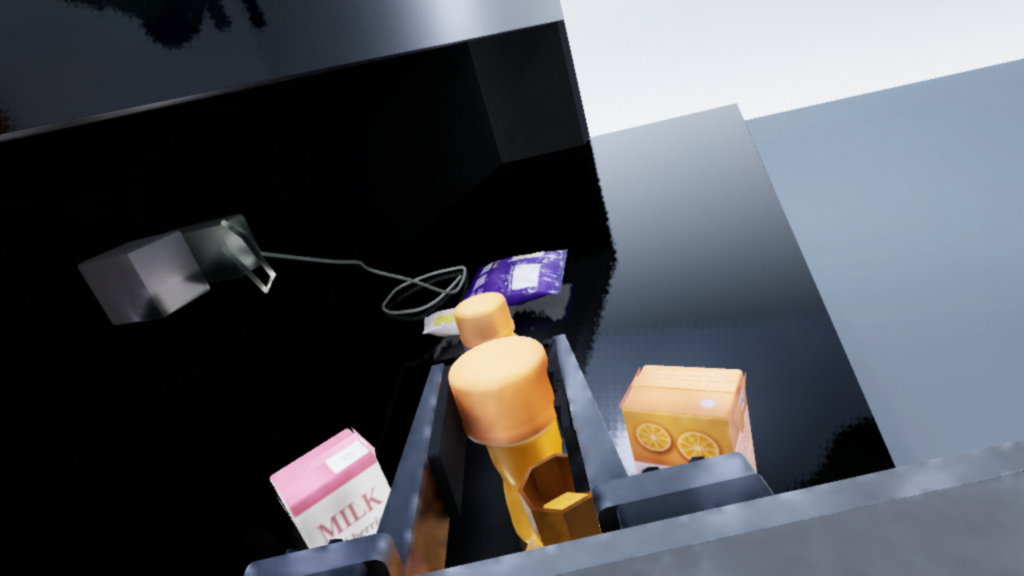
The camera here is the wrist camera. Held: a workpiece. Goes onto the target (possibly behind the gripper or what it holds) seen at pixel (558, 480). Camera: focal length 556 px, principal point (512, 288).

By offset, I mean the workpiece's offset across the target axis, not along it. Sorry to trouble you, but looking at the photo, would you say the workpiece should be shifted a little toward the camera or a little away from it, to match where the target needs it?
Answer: toward
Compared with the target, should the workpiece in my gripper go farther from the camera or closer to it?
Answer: It should go closer to the camera.
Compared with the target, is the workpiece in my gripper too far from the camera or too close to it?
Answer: It's too far from the camera.
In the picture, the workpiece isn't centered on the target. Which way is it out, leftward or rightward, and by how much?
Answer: Leftward, 6.8 mm
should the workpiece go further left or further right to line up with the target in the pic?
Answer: further right
